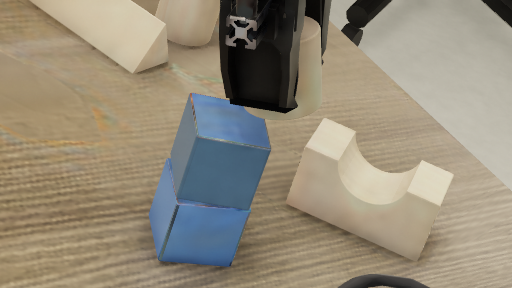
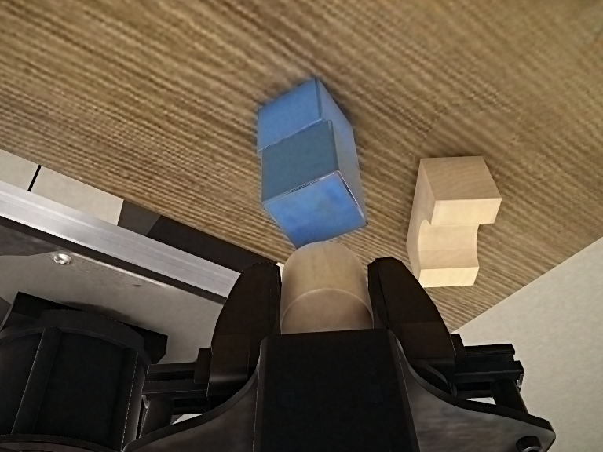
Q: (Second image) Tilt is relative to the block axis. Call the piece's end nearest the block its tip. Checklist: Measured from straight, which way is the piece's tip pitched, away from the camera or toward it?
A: The tip is pitched 20.0° away from the camera.

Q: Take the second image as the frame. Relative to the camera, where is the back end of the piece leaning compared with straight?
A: Toward the camera

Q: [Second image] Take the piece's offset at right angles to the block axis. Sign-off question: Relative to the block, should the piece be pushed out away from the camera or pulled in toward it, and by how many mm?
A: In toward the camera, 16 mm
